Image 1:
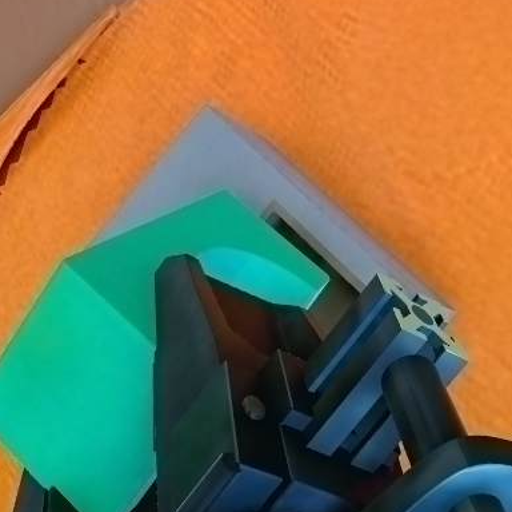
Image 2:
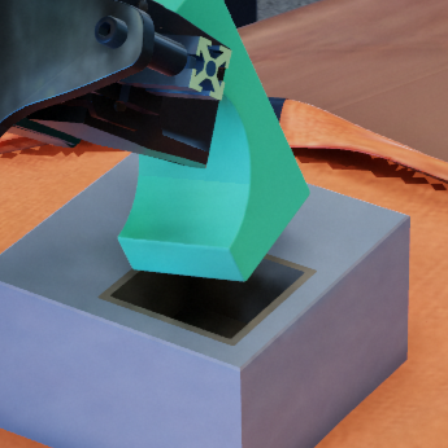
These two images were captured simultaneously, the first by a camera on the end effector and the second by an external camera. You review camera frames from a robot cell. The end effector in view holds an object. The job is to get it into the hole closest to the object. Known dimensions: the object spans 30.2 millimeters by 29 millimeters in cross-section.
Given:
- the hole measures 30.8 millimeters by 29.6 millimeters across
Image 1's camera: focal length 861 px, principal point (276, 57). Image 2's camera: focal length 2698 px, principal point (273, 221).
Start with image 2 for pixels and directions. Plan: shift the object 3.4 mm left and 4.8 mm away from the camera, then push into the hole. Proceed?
No. That move goes the wrong way. Swing the object's back end 20° right and 4° away from the camera, pivoting on its leading end. Shift the object 3.4 mm left and 4.8 mm toward the camera. Then slide it straight in.

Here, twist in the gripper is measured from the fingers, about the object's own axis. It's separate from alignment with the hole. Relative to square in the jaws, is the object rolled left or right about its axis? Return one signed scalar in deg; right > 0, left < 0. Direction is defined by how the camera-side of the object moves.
1
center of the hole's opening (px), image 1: (274, 309)
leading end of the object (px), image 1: (238, 286)
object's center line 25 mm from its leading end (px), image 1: (185, 324)
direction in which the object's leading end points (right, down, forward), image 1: [0.34, -0.03, 0.94]
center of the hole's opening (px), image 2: (208, 284)
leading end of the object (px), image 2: (222, 232)
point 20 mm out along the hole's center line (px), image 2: (205, 205)
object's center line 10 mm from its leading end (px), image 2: (205, 197)
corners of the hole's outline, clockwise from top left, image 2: (109, 296), (186, 232), (305, 272), (230, 339)
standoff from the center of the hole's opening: 10.0 mm
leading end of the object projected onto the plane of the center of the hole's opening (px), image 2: (223, 271)
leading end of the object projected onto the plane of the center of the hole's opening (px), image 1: (256, 289)
